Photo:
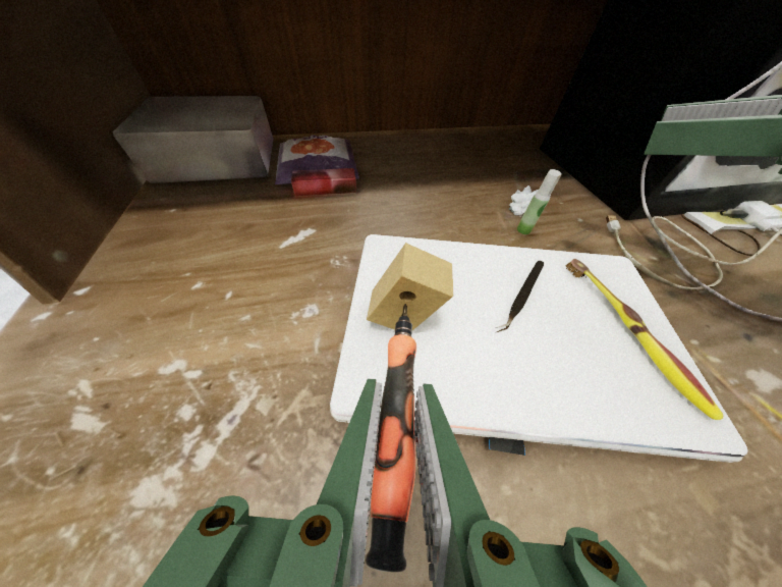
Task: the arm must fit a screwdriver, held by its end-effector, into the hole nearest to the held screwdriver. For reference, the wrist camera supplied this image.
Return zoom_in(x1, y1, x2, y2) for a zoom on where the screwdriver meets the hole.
zoom_in(360, 260, 470, 370)
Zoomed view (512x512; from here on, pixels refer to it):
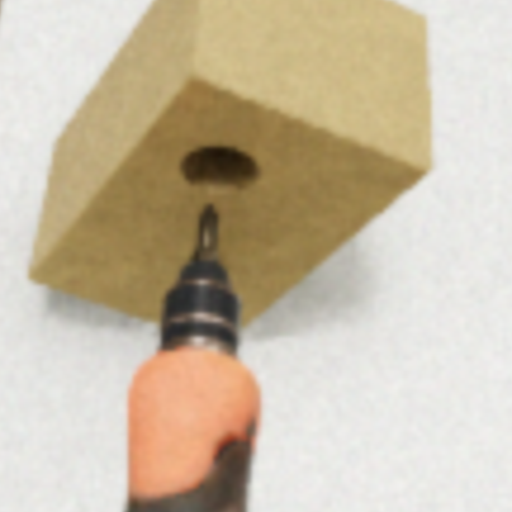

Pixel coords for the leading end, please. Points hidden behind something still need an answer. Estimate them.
[209, 204]

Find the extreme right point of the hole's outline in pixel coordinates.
[259, 174]

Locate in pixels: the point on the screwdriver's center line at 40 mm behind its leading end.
[191, 440]

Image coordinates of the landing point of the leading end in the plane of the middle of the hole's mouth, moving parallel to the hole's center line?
[211, 186]

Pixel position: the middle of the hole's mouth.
[220, 170]

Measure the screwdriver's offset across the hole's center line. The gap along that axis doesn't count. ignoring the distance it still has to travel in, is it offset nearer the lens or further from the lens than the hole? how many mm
further from the lens, 4.3 mm

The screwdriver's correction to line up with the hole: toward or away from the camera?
Toward

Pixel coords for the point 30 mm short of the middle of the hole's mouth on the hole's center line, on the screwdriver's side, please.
[203, 346]

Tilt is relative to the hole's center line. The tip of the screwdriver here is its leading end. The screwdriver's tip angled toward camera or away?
away

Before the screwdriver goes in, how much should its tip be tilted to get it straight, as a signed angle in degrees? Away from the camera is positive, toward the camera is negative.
-5°

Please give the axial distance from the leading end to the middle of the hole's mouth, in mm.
3.4 mm
